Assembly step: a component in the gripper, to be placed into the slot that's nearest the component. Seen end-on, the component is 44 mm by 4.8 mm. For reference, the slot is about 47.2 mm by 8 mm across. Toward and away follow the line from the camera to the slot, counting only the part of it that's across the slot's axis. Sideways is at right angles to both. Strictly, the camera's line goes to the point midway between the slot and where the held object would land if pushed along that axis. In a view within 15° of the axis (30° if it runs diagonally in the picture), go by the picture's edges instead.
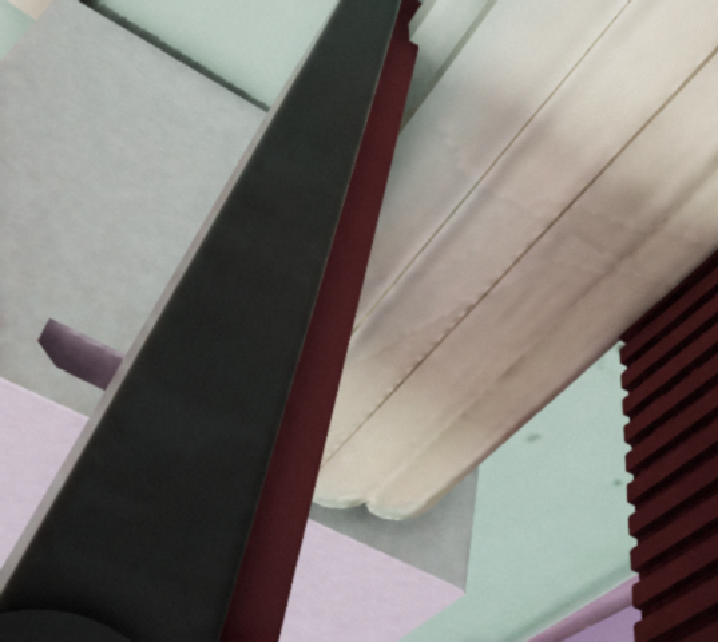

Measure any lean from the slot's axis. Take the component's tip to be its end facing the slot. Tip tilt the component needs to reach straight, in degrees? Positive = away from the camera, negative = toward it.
+2°
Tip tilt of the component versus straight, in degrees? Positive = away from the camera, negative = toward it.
-2°
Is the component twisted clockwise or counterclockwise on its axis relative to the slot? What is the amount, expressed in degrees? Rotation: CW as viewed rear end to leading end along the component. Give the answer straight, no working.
11° counterclockwise
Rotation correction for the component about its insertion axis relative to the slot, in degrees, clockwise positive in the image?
+11
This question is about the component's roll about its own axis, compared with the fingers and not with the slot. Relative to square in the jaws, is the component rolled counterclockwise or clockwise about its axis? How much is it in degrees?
11° counterclockwise
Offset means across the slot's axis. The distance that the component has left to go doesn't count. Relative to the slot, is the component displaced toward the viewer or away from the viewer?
Toward the viewer
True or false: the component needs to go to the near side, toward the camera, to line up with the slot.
False
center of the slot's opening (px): (187, 407)
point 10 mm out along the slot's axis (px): (213, 372)
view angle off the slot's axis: 38°
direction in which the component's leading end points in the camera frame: [-0.54, 0.59, 0.60]
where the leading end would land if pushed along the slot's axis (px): (263, 500)
